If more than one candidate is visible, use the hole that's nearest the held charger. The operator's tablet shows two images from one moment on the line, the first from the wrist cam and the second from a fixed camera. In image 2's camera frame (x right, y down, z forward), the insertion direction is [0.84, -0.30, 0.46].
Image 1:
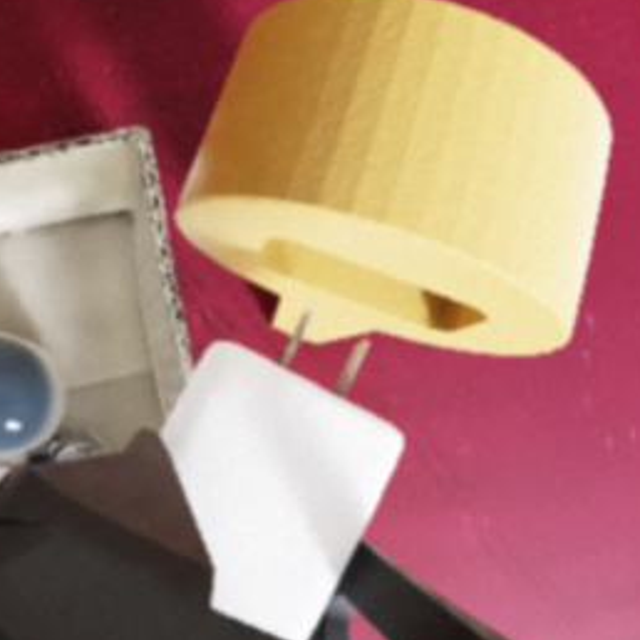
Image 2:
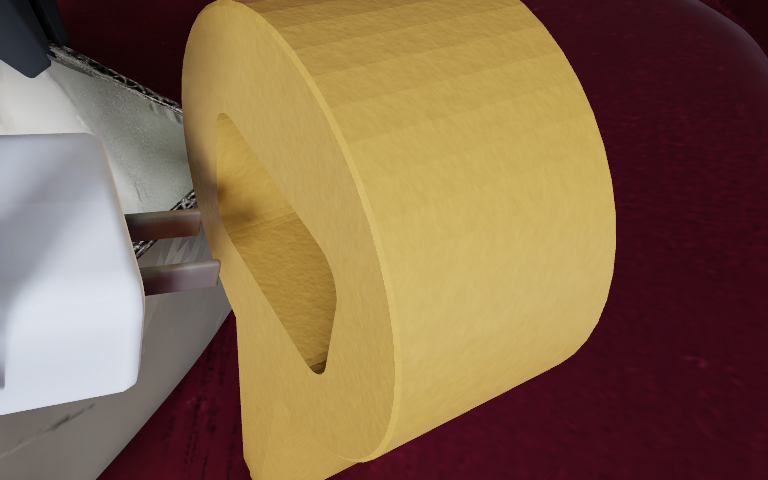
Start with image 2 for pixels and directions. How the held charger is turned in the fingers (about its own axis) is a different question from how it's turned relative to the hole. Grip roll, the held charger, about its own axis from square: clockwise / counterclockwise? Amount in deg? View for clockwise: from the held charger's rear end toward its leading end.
12 deg counterclockwise

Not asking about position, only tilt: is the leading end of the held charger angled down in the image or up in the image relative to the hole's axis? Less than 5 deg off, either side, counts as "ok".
Down

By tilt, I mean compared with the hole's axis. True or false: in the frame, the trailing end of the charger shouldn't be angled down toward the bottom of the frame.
False

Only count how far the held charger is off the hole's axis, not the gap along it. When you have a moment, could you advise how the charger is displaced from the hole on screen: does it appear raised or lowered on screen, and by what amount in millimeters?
Raised, 2.6 mm

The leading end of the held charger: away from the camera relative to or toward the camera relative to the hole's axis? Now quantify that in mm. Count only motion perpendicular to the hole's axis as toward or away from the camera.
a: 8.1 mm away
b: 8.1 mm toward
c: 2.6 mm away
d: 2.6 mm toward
c

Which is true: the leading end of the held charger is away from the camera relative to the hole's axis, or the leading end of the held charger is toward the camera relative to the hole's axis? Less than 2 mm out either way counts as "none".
Away
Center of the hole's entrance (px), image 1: [367, 289]
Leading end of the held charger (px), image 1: [335, 327]
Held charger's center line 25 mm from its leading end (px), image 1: [280, 439]
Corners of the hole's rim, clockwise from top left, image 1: [270, 232], [499, 316], [444, 334], [253, 264]
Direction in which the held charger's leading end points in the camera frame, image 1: [0.47, -0.82, 0.34]
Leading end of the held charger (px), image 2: [209, 246]
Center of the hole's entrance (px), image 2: [268, 242]
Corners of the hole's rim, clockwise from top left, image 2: [215, 97], [341, 277], [321, 389], [217, 218]
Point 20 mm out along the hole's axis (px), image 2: [159, 278]
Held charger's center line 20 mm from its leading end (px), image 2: [88, 259]
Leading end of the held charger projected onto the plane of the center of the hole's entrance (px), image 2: [259, 230]
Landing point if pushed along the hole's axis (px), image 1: [350, 283]
